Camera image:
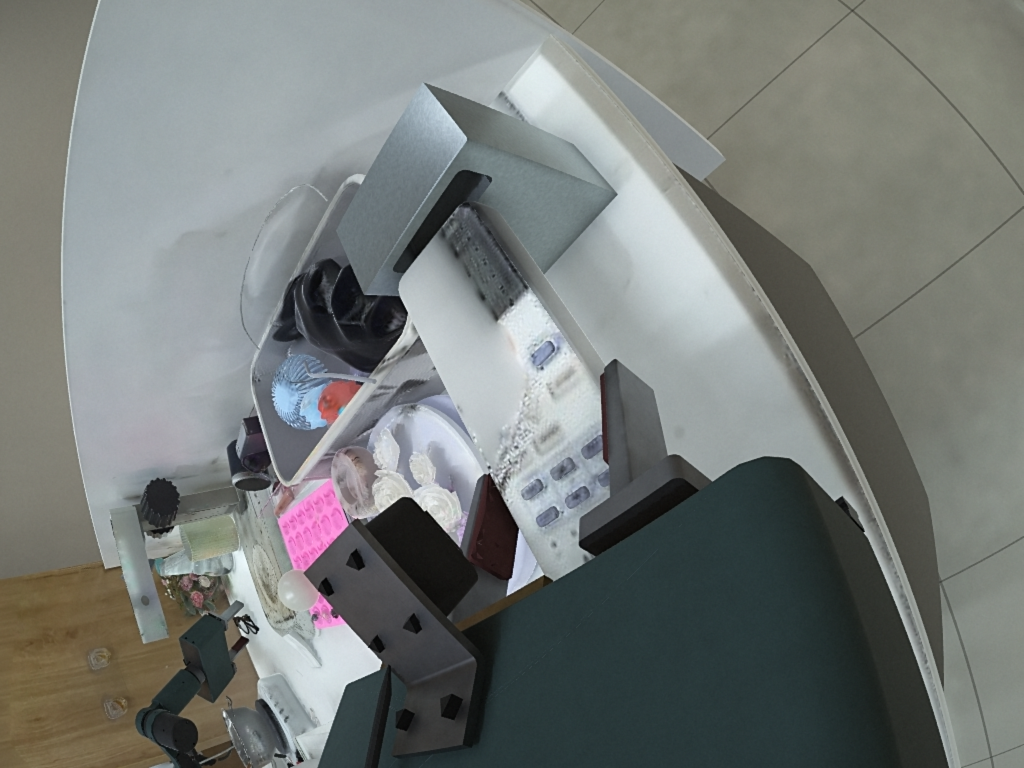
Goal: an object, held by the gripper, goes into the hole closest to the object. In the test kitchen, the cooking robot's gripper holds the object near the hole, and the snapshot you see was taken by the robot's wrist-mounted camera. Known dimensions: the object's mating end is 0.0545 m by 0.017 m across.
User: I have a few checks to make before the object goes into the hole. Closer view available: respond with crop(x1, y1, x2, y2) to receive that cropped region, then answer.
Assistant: crop(290, 90, 760, 560)
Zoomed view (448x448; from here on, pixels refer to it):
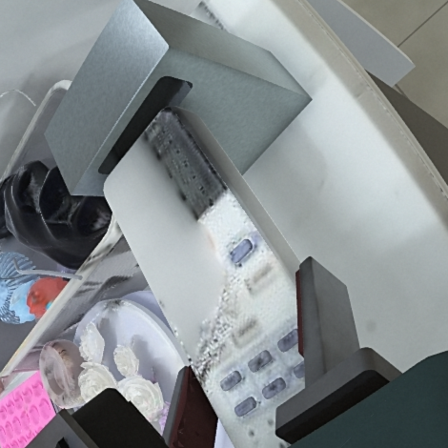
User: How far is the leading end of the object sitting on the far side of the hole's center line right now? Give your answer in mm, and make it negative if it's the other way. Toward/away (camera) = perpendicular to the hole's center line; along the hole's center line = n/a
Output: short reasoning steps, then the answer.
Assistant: Leading end at (143, 146), hole at (143, 129)
Gap along the axis ≈ 1.6 mm
Pushed straight in, it lands at (142, 144)
Its miss has a component of 12.5 px away from the camera
Scale that way ≈ 1.4 px/mm
Offset = 12.5 / 1.4 = 8.9 mm
Final answer: 8.9
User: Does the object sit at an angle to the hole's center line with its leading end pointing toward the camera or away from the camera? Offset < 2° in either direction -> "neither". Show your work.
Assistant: If it were straight, the object would be seen about 53° from end-on
It's seen about 53° from end-on
Its rear end leans 53 - 53 = 0°
Final answer: neither
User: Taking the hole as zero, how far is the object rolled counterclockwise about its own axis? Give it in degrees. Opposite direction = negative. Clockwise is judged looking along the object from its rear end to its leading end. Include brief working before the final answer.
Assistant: Across its leading end, its midline runs from (114, 183) to (176, 106)
Matched to the hole, that would run from (117, 184) to (173, 105)
So it's rolled about 5° clockwise
Final answer: -5
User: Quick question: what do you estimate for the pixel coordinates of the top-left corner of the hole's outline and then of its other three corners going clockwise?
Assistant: (162, 74), (195, 83), (127, 175), (95, 173)
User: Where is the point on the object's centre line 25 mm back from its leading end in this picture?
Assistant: (168, 188)
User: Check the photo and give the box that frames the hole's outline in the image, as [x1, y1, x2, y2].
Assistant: [95, 74, 195, 175]
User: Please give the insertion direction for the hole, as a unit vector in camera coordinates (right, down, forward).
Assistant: [-0.47, -0.82, 0.33]
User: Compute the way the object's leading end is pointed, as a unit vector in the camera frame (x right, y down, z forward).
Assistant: [-0.47, -0.81, 0.33]
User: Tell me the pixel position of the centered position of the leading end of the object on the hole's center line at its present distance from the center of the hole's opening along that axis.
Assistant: (144, 131)
